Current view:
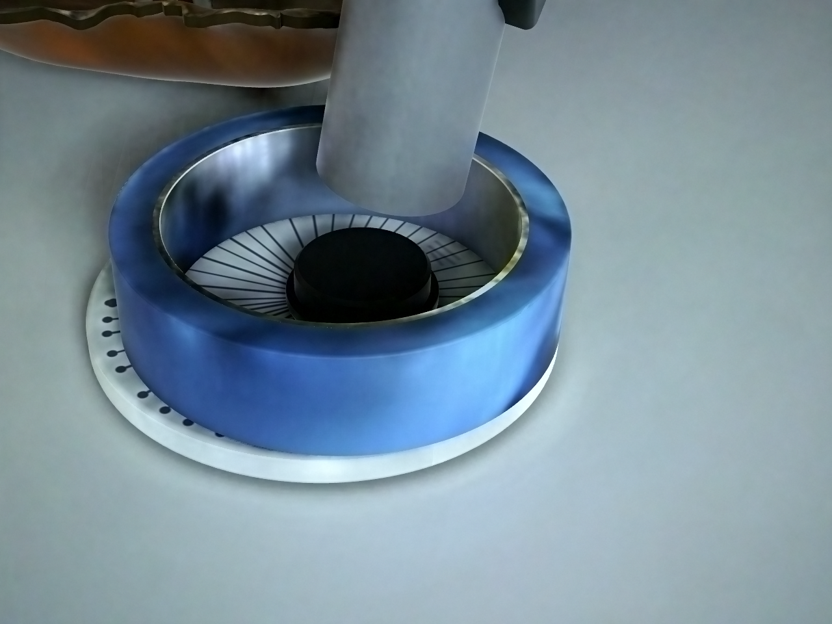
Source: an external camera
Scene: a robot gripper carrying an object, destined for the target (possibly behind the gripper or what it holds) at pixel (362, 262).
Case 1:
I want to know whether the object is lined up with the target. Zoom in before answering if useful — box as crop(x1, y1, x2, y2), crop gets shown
crop(160, 0, 620, 460)
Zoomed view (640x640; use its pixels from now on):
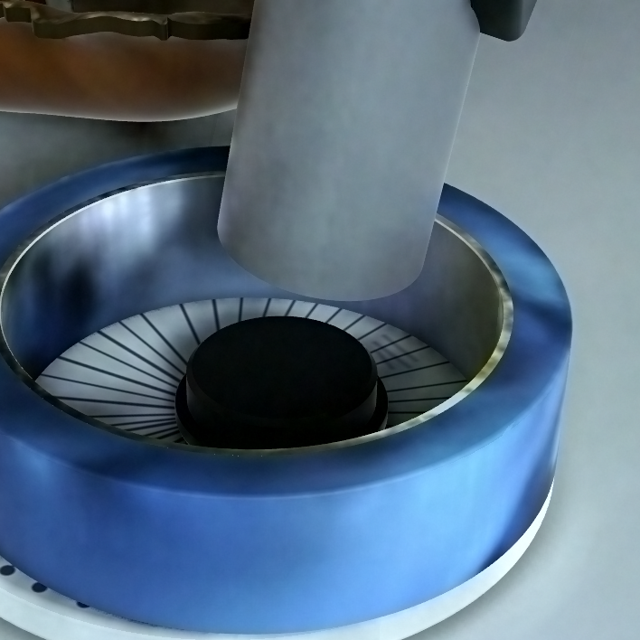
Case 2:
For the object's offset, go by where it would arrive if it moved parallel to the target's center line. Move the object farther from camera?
No
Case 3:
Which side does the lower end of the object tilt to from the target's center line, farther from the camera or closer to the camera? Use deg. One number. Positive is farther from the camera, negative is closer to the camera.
1
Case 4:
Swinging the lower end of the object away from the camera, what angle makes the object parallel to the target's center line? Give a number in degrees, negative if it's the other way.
-1
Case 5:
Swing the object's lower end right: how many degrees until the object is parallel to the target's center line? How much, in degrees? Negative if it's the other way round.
9
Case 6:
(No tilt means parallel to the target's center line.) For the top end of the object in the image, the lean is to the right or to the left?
right
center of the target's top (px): [282, 365]
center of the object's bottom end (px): [321, 241]
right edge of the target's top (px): [378, 367]
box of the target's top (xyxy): [185, 312, 378, 422]
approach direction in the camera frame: [-0.03, 0.80, 0.60]
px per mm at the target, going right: 6.5
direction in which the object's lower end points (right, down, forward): [-0.19, 0.78, 0.60]
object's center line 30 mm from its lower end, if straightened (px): [325, 56]
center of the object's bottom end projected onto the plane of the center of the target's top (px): [318, 351]
